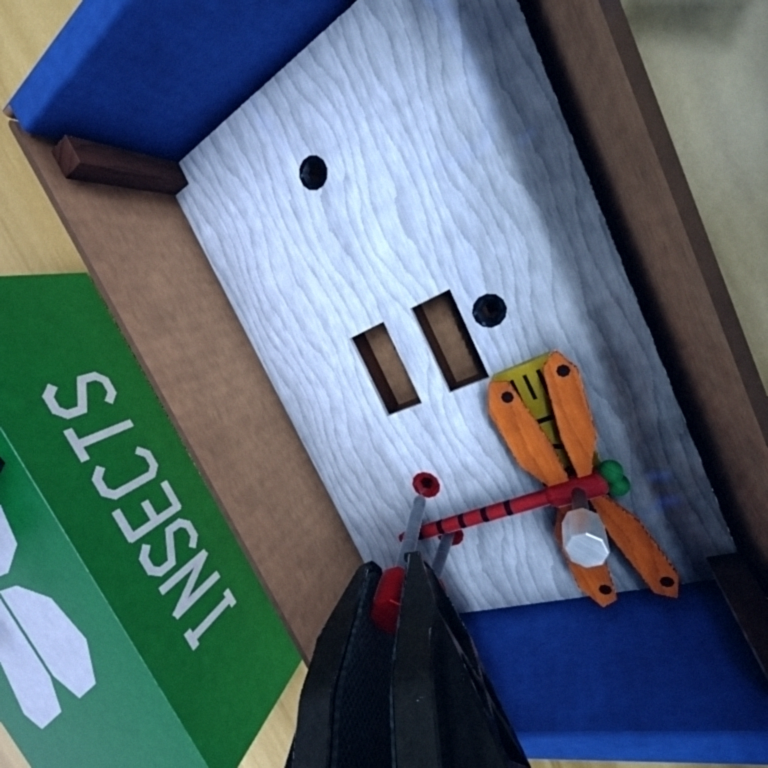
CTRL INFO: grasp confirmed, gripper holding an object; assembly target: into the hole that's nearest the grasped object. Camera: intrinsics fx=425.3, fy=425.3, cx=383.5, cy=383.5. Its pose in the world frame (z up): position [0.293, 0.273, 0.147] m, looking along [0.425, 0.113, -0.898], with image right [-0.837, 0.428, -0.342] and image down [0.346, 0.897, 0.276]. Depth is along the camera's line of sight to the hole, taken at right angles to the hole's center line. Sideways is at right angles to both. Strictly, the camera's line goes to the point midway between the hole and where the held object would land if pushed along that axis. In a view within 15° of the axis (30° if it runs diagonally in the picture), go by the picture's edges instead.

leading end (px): (421, 496)
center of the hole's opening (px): (426, 484)
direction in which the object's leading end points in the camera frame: [0.21, -0.26, 0.94]
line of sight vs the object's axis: 31 degrees
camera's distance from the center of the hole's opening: 15.5 cm
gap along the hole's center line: 11.9 mm
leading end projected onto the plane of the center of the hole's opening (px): (429, 479)
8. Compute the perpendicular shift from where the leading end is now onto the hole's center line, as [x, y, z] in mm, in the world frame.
[2.3, 1.7, 0.0]
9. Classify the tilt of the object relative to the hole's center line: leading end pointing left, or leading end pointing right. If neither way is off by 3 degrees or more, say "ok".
left
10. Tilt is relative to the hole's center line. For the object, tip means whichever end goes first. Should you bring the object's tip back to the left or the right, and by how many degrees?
The right, 7°
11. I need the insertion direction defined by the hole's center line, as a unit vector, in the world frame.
[0.00, 0.00, -1.00]
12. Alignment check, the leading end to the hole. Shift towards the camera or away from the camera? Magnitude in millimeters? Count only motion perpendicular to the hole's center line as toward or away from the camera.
away, 2.8 mm
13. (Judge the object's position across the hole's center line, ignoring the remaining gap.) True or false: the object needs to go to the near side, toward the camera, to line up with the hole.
False
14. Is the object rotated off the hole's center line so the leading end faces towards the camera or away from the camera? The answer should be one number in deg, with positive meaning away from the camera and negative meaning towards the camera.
5
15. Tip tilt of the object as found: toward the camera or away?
As found, the tip is tilted 5° away from the camera.
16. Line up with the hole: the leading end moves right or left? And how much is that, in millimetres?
left, 0.2 mm
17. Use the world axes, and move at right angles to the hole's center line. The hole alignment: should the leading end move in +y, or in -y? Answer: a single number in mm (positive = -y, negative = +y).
-1.7
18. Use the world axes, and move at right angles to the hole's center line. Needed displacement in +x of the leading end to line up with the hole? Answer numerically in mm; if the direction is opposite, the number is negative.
2.3
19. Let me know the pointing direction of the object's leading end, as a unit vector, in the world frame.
[0.14, -0.04, -0.99]
